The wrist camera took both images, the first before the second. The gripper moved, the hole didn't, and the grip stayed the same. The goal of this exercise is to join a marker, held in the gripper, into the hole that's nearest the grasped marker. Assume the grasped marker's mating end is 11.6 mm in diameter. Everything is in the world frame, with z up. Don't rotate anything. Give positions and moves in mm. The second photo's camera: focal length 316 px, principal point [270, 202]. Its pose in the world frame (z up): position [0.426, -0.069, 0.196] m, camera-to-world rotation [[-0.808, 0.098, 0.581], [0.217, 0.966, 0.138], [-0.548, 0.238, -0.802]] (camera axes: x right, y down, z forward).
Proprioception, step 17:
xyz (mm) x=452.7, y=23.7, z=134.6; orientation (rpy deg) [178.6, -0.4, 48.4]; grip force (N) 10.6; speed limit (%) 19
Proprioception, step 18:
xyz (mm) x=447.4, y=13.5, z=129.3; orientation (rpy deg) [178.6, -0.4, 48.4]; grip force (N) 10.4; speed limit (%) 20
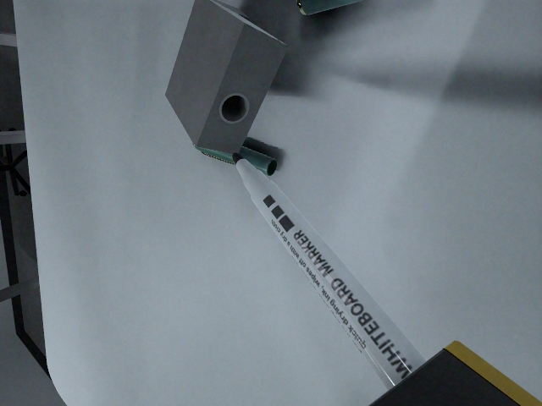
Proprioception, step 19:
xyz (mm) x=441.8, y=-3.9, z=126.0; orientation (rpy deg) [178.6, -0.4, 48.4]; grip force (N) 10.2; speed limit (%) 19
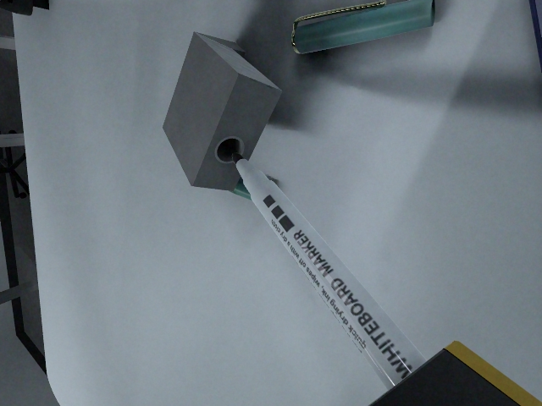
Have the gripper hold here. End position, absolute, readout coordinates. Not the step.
x=441.8, y=-3.9, z=126.0
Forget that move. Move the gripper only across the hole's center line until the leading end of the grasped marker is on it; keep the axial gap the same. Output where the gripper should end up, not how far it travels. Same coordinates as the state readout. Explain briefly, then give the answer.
Now at x=441.8, y=-3.9, z=126.0
Move by x=0.0, y=-0.9, z=1.5
x: 441.8 + 0.0 = 441.8
y: -3.9 - 0.9 = -4.8
z: 126.0 + 1.5 = 127.5
Final answer: x=441.8, y=-4.8, z=127.5
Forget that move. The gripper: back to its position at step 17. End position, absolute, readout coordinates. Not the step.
x=452.7, y=23.7, z=134.6
